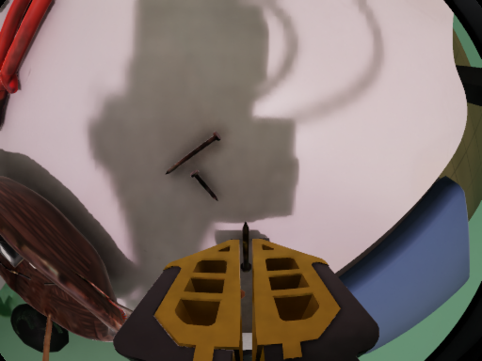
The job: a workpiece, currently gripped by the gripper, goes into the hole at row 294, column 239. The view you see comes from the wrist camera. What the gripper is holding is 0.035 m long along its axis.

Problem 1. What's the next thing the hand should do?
Tilt the workpiece's rear end 7.1 deg farther from the camera, pivoting on its leading end. Move the workpiece 4 mm left and 3 mm closer to the camera. Then push it straight in.
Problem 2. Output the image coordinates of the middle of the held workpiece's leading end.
(245, 267)
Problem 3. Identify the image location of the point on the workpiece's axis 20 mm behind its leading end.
(245, 244)
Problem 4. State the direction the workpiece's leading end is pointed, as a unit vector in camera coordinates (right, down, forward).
[0.02, 0.84, 0.54]
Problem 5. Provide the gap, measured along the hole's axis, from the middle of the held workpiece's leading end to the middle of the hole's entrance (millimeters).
21
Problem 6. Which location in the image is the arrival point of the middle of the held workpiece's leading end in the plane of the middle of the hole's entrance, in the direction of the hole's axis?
(246, 289)
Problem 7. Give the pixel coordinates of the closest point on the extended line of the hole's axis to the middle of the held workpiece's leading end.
(237, 272)
